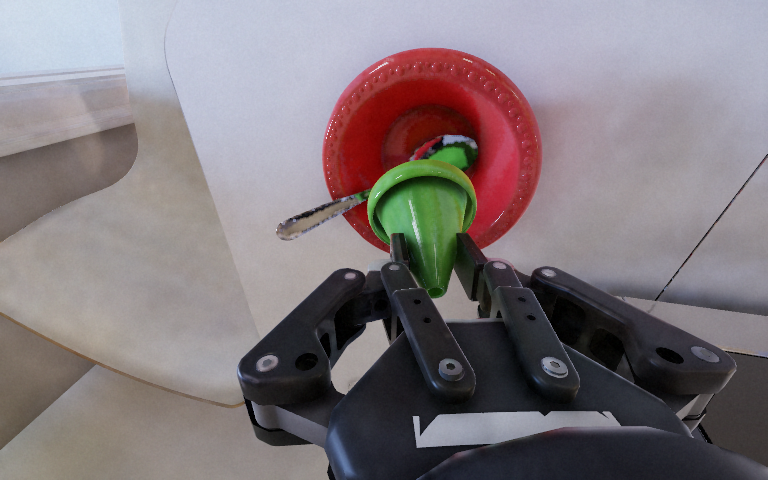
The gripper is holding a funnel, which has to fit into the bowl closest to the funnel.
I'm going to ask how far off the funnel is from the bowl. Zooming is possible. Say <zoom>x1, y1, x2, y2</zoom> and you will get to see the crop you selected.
<zoom>280, 0, 650, 370</zoom>
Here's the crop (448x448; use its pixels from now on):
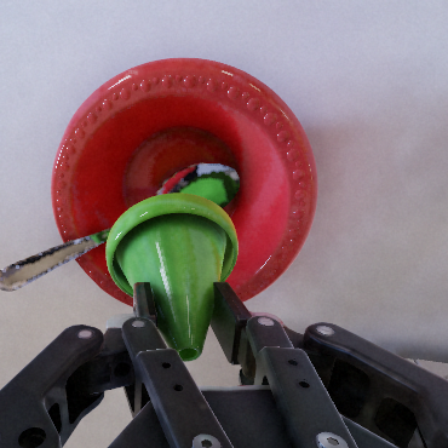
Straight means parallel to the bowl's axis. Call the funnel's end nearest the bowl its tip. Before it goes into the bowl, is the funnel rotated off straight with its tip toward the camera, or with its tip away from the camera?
It's rotated with its tip toward the camera.
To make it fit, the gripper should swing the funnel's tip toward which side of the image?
Right
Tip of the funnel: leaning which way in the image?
Left
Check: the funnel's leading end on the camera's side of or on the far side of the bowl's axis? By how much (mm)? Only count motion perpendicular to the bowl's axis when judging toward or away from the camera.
Far side, 10.3 mm
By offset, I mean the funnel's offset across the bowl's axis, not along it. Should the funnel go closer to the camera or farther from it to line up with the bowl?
Closer
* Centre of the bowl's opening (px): (172, 217)
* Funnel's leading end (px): (170, 248)
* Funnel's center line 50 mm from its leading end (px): (182, 318)
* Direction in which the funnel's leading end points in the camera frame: [-0.02, -0.72, 0.69]
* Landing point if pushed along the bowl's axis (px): (173, 234)
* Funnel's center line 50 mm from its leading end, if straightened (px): (157, 300)
